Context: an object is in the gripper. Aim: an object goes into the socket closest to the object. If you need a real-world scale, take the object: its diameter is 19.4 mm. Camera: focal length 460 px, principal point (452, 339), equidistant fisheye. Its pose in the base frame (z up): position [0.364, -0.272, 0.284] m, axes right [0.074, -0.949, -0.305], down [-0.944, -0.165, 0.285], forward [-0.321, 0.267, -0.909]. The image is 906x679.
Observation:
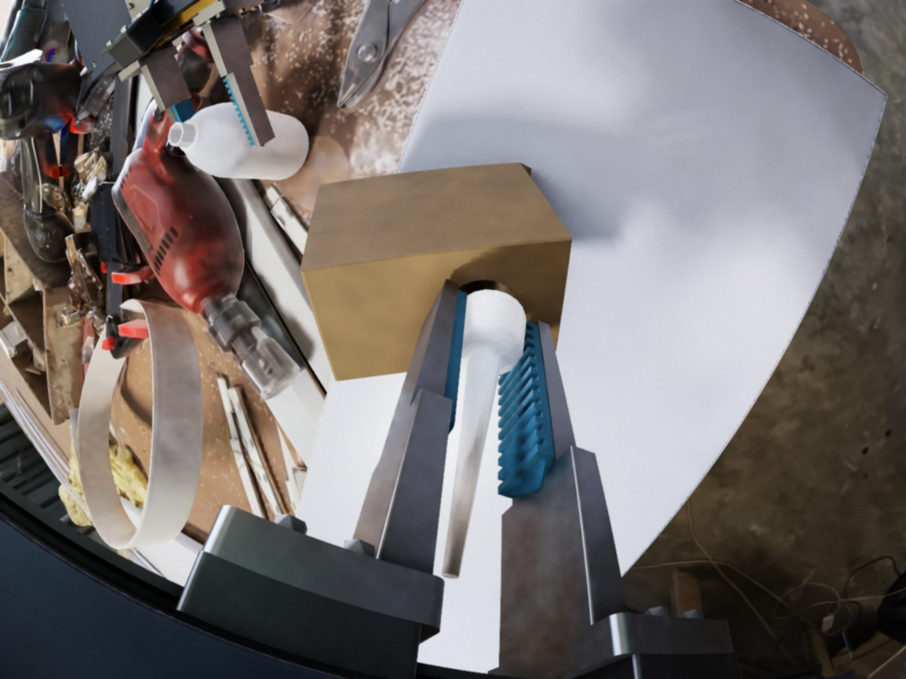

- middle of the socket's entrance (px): (479, 309)
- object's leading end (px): (490, 316)
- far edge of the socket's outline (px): (487, 334)
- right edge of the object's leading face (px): (525, 313)
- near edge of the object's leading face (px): (483, 289)
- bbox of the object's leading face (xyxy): [456, 289, 526, 342]
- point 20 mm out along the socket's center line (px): (493, 358)
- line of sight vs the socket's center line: 41°
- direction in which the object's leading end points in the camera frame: [0.15, -0.70, 0.70]
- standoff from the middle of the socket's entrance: 7.3 mm
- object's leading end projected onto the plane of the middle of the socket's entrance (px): (485, 300)
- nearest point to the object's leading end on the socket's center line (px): (484, 326)
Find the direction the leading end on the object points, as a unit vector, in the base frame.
[0.44, 0.16, -0.88]
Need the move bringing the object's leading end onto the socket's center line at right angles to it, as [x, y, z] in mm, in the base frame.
[-3.1, 1.7, -0.6]
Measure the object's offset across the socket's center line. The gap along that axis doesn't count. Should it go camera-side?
No.
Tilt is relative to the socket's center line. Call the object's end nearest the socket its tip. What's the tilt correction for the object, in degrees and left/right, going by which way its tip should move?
17° left
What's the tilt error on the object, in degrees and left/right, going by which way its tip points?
17° right
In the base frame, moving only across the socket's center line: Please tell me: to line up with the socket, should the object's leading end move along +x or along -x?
-x
